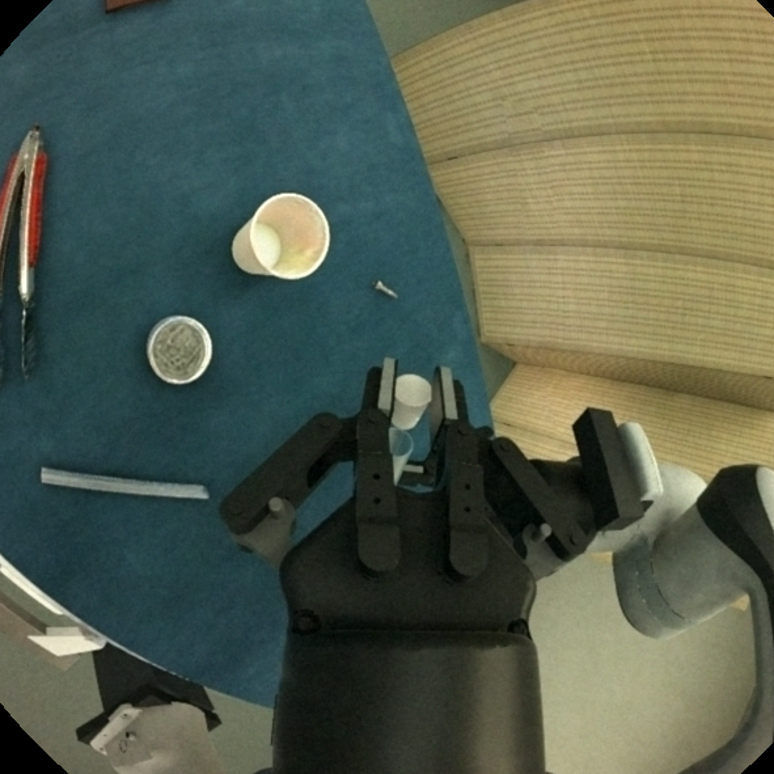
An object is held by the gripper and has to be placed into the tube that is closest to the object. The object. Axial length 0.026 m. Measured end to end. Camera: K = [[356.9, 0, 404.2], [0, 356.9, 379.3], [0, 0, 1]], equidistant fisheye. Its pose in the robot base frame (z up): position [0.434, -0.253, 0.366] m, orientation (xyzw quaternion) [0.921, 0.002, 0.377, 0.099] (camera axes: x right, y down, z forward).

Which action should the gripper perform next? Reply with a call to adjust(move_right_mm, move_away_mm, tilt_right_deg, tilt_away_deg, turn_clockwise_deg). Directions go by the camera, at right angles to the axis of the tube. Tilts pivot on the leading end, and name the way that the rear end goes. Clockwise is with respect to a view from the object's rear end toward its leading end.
adjust(0.3, -6.4, 1, 2, 0)
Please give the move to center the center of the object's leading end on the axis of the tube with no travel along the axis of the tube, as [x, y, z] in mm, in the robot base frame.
[-4.4, -3.7, 3.0]
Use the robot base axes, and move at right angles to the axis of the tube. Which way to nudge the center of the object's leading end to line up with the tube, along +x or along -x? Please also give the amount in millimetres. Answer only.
-x, 4.4 mm
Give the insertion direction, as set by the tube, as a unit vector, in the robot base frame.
[0.31, -0.79, -0.53]
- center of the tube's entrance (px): [395, 441]
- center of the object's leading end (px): [403, 418]
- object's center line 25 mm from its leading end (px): [412, 390]
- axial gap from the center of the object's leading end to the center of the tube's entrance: 15.1 mm
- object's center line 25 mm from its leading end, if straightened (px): [413, 390]
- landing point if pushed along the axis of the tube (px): [398, 433]
